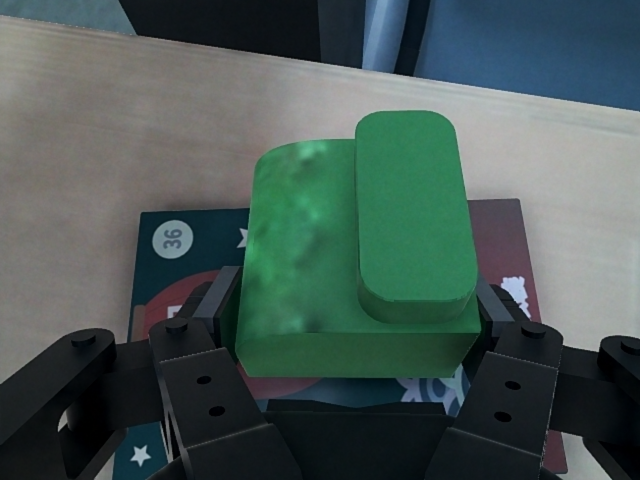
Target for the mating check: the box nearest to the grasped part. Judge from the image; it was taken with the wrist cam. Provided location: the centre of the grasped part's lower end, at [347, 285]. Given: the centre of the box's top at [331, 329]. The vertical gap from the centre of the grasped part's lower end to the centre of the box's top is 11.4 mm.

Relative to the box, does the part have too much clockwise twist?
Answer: Yes.
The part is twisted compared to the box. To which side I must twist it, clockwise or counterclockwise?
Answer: Counterclockwise
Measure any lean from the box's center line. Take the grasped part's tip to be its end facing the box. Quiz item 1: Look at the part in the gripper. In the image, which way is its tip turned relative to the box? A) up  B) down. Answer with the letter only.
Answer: B
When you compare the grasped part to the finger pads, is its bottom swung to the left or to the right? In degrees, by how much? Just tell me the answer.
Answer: Right, 0.5°
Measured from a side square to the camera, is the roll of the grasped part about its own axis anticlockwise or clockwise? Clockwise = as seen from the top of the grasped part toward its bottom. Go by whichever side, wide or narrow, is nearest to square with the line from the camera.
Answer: Anticlockwise
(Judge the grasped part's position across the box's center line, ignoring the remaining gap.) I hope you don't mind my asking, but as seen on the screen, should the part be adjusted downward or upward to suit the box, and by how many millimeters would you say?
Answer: Downward, 13 mm
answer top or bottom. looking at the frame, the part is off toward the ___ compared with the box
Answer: top
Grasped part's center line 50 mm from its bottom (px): [349, 198]
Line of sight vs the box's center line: 9.5°
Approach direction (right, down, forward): [0.04, 0.33, 0.94]
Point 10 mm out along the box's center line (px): [330, 324]
